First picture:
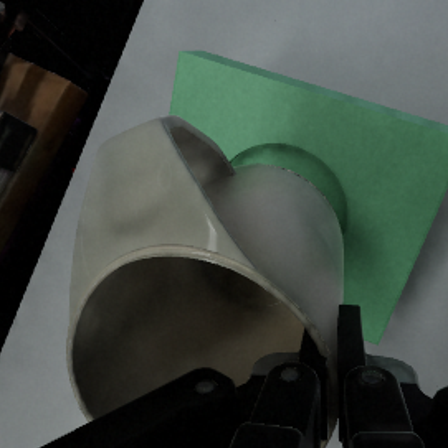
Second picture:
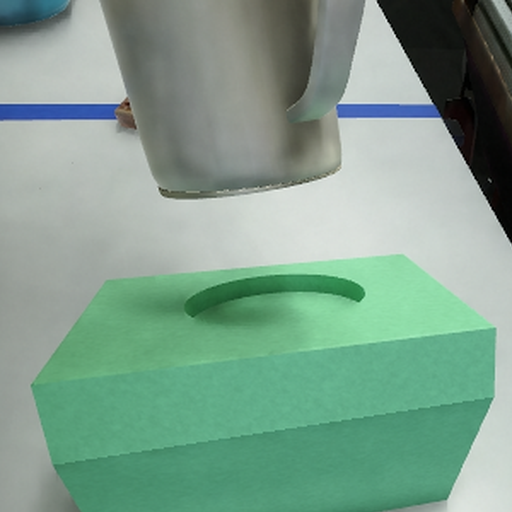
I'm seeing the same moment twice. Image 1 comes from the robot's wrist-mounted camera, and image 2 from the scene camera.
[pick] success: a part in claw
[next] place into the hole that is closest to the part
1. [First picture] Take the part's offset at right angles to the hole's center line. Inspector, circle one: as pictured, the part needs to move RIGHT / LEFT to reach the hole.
Left
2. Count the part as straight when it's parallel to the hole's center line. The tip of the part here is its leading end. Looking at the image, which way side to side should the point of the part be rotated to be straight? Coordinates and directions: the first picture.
Right
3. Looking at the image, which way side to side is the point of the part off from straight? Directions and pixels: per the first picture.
Left
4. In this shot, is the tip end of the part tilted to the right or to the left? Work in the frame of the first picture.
It's tilted to the left.
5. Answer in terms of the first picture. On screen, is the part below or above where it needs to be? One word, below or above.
above
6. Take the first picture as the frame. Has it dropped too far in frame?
No
